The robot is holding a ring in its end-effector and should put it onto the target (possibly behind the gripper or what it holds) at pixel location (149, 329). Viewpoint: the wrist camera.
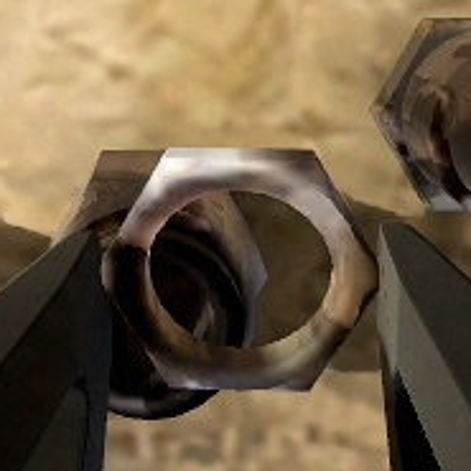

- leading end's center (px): (239, 264)
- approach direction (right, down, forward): [-0.01, -0.12, 0.99]
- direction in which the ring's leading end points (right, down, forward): [0.08, -0.26, 0.96]
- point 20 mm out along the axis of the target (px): (146, 402)
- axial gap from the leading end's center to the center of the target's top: 6 mm
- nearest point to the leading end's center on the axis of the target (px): (148, 349)
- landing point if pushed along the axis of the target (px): (235, 248)

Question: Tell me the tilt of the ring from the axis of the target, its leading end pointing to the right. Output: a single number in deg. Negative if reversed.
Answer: 6

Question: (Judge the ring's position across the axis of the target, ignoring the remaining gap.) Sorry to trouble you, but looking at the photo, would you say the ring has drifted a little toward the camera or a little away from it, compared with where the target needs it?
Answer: toward

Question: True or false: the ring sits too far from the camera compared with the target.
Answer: False

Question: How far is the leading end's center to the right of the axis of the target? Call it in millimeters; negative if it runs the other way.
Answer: 10

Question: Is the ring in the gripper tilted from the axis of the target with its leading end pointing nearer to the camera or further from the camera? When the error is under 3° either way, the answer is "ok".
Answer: nearer
